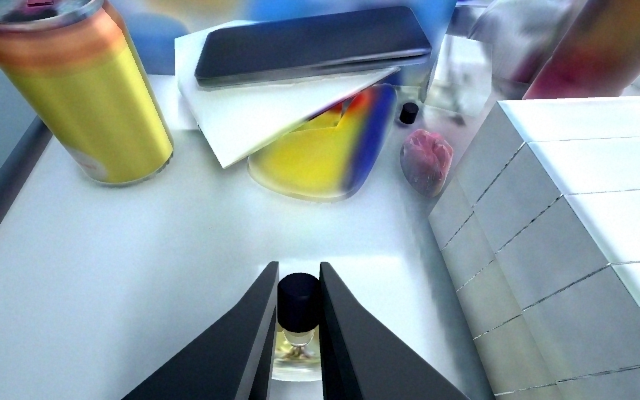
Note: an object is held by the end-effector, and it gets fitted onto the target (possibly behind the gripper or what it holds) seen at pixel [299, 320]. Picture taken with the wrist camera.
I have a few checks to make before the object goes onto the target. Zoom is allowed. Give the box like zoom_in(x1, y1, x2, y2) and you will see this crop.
zoom_in(260, 270, 360, 370)
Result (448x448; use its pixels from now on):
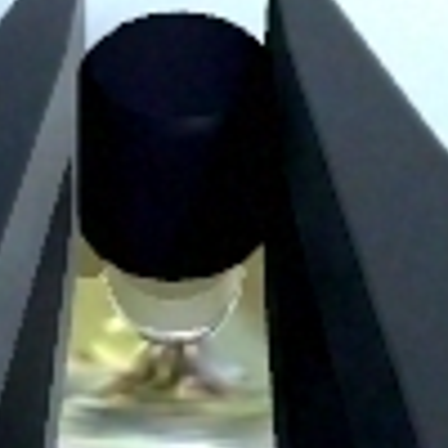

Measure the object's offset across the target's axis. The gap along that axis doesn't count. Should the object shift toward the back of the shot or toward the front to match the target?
Toward the back

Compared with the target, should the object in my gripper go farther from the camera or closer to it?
It should go farther from the camera.

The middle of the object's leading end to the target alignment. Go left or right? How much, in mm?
0.0 mm

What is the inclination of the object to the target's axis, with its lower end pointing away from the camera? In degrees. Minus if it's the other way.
-33

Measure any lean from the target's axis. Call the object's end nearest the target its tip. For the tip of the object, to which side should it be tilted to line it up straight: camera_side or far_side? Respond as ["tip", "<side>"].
["tip", "far_side"]

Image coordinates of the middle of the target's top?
[174, 224]

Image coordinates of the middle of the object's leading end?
[175, 214]

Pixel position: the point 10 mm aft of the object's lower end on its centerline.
[178, 106]

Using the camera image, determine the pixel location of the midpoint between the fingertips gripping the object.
[176, 21]

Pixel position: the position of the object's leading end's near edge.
[175, 288]

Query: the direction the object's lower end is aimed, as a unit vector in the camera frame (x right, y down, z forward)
[-0.05, 0.93, 0.36]

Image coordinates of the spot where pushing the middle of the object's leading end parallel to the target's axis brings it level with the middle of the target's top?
[175, 233]

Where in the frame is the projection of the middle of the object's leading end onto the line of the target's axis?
[175, 205]
